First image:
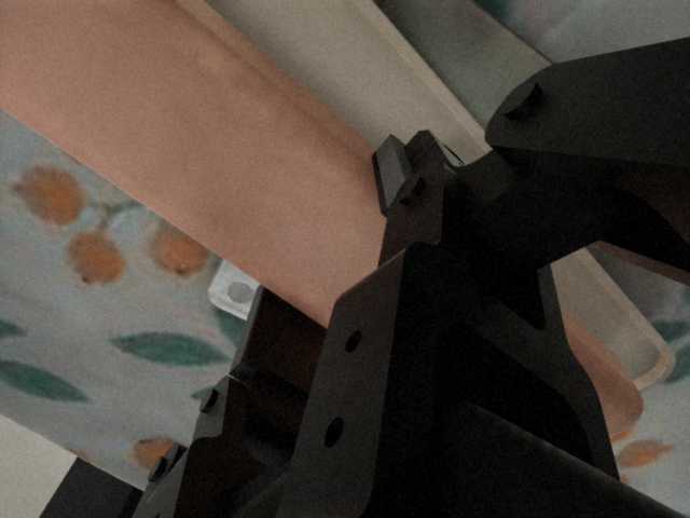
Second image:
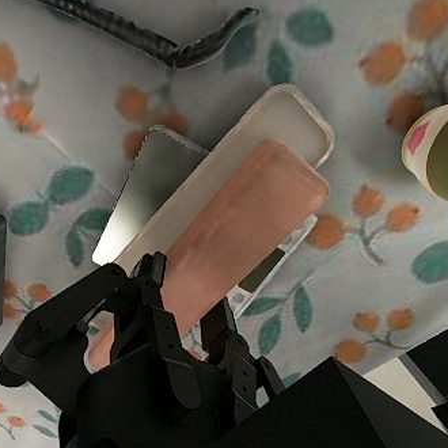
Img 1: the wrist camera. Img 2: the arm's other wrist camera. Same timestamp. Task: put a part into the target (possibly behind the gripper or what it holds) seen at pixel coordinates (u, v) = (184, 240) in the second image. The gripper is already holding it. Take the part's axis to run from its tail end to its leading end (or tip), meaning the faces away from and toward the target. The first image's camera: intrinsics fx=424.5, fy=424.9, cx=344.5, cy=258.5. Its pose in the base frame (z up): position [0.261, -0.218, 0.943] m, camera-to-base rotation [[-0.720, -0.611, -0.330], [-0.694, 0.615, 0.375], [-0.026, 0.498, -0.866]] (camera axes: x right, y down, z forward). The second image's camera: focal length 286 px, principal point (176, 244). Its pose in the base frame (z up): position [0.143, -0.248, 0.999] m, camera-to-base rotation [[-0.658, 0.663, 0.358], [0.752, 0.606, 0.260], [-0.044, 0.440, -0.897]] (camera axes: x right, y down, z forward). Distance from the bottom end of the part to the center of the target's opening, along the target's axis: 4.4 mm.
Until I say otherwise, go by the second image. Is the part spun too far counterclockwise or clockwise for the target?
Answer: Counterclockwise
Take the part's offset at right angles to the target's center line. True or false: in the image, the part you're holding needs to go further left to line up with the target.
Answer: True
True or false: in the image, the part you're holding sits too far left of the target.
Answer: False
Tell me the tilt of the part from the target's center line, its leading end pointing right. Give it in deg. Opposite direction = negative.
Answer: 1
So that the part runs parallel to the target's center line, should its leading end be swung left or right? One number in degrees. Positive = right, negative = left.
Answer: -1
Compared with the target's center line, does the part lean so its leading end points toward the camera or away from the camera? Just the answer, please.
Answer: toward
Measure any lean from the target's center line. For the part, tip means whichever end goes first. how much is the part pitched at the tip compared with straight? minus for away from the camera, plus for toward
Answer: +2°
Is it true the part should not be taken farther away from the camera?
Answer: Yes
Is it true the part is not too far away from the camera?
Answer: No
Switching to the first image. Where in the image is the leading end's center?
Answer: (356, 235)
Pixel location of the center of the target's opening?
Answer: (444, 229)
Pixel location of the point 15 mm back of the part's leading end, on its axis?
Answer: (354, 261)
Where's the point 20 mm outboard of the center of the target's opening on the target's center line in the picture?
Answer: (458, 264)
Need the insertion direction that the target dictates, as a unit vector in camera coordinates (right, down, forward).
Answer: [0.03, -0.50, 0.87]
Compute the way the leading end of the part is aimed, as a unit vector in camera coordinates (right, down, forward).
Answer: [0.06, -0.49, 0.87]
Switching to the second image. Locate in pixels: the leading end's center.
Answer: (186, 277)
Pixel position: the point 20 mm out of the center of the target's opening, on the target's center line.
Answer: (184, 255)
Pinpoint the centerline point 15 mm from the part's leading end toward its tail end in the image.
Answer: (185, 291)
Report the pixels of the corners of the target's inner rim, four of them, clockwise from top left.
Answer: (283, 80), (338, 143), (121, 341), (73, 310)
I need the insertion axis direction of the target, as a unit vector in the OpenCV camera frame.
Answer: [0.04, -0.44, 0.90]
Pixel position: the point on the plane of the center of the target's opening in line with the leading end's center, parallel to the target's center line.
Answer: (186, 274)
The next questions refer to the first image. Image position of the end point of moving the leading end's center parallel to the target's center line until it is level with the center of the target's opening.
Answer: (356, 228)
